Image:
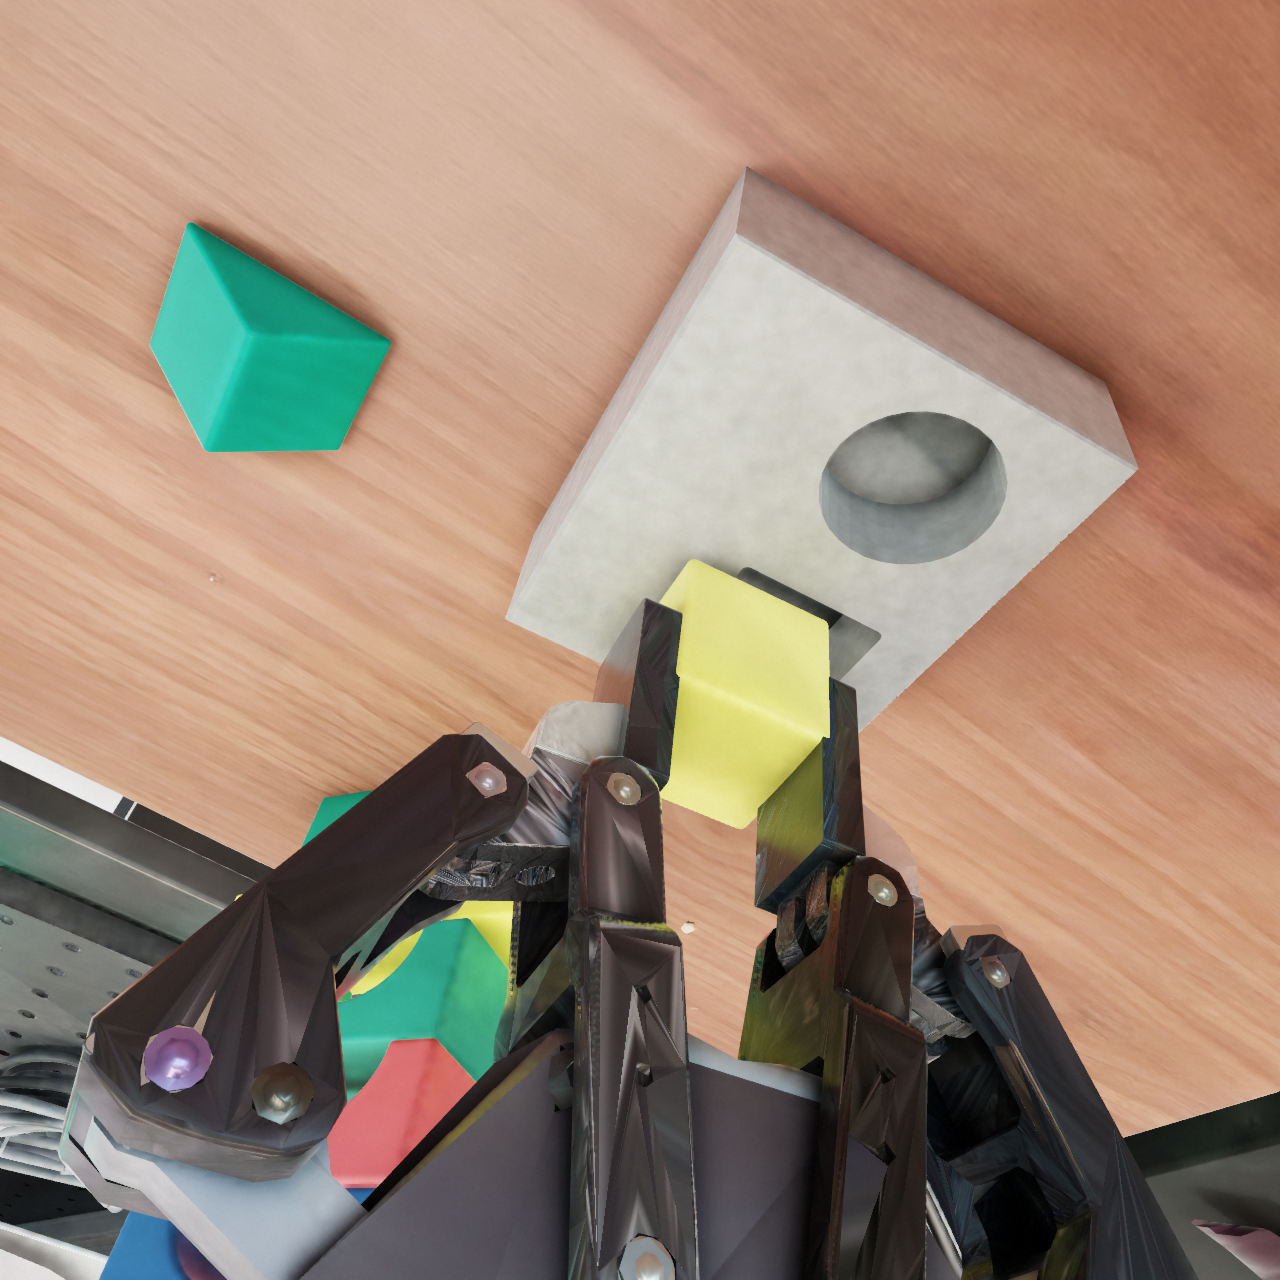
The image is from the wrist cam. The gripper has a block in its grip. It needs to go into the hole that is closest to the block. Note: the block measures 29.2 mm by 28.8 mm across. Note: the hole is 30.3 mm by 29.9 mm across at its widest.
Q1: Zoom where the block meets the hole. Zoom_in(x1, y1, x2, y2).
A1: zoom_in(470, 410, 940, 880)
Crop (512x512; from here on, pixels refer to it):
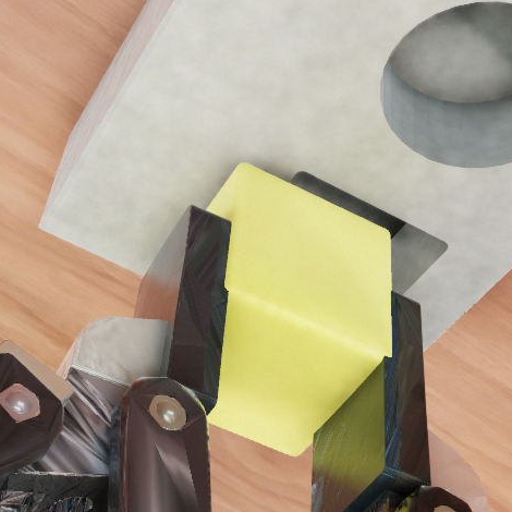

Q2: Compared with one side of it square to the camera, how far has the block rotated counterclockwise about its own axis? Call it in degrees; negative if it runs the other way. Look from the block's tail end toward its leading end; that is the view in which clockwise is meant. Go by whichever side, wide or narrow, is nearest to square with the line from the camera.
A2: -25.9

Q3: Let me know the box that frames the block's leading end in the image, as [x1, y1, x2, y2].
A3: [162, 156, 393, 330]

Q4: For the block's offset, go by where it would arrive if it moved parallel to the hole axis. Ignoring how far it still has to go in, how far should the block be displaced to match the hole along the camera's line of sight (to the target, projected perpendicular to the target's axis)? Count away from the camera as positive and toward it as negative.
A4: +4.0 mm

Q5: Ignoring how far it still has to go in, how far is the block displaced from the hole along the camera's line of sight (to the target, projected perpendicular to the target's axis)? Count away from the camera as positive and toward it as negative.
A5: -4.0 mm

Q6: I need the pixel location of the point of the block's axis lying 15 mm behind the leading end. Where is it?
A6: (268, 311)

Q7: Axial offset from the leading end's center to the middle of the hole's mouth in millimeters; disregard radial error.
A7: 1.9 mm

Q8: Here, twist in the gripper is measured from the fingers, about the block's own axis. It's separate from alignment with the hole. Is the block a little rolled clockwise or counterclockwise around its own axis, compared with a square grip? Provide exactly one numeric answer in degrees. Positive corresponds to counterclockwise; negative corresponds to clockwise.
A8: -1.1

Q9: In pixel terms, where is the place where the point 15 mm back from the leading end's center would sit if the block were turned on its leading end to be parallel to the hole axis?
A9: (267, 311)

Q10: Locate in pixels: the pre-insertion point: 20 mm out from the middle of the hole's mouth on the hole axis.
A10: (322, 347)

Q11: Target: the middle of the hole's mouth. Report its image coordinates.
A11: (327, 263)

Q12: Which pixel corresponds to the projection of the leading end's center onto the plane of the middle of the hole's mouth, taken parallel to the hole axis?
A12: (274, 241)

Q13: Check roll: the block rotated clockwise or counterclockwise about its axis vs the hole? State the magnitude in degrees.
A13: 0.7° counterclockwise

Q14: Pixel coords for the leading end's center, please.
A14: (274, 249)

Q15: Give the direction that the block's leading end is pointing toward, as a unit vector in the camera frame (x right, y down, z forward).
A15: [0.12, -0.68, 0.73]

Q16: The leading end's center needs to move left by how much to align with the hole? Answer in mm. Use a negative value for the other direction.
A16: -9.3

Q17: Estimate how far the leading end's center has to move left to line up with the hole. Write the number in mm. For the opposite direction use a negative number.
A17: -9.3
